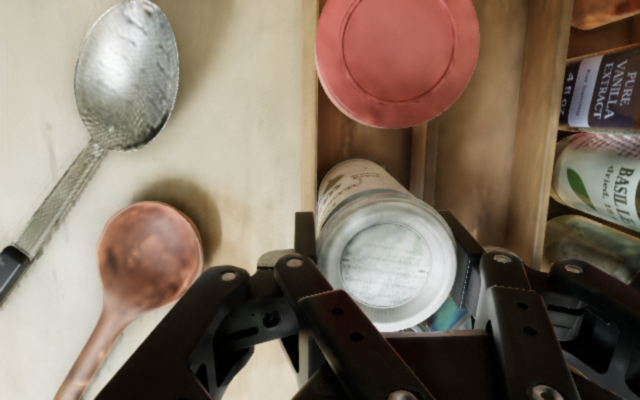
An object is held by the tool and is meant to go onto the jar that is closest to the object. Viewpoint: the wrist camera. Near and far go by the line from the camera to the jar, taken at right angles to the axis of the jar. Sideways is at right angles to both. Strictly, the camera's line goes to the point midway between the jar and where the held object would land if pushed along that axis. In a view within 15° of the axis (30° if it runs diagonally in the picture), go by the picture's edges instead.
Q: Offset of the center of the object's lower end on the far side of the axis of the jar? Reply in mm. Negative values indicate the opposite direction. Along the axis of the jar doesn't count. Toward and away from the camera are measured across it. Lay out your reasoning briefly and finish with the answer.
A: Leading end at [384, 262], jar at [379, 250]
Gap along the axis ≈ 19.0 mm
Pushed straight on, it lands at [377, 246]
Its miss has a component of 5.2 px toward the camera
Scale that way ≈ 2.44 px/mm
Offset = 5.2 / 2.44 = 2.1 mm
Answer: -2.1

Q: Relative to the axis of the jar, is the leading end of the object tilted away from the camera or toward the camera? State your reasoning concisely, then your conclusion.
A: If it were straight, the object would be seen about 22° from end-on
It's seen about 26° from end-on
Its tail end leans 26 - 22 = 4° away from the camera, so its leading end points toward the camera
Answer: Toward

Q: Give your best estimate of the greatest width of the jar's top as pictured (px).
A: 126 px

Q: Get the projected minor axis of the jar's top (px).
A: 118 px

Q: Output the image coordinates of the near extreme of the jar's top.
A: [355, 193]

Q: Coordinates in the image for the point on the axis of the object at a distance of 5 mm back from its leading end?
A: [386, 268]

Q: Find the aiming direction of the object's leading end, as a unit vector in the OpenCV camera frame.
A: [-0.03, -0.26, 0.96]

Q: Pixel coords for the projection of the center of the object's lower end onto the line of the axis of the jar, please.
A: [386, 268]

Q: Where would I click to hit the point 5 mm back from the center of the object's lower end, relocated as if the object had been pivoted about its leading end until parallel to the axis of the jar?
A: [386, 267]
